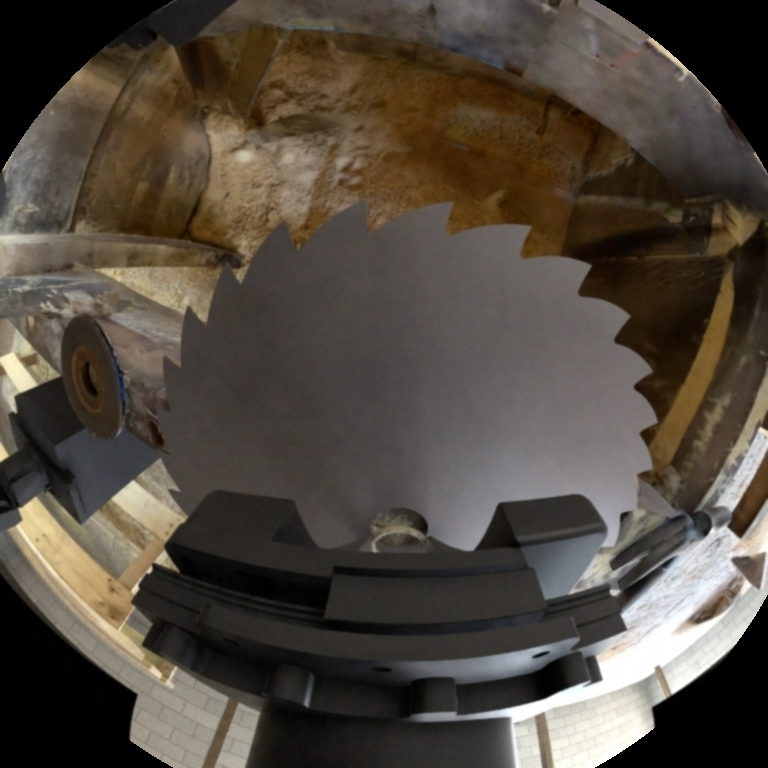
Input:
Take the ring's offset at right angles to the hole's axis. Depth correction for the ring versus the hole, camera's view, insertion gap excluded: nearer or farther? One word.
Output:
nearer

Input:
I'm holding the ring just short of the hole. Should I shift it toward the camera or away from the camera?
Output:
I should shift it toward the camera.

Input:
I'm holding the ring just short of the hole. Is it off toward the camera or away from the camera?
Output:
It's off away from the camera.

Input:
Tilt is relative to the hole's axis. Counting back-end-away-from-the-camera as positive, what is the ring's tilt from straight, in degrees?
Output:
3 degrees

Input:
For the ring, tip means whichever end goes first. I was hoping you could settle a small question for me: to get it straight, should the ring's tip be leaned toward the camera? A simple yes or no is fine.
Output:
No

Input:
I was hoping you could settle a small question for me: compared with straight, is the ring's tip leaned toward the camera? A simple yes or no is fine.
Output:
Yes
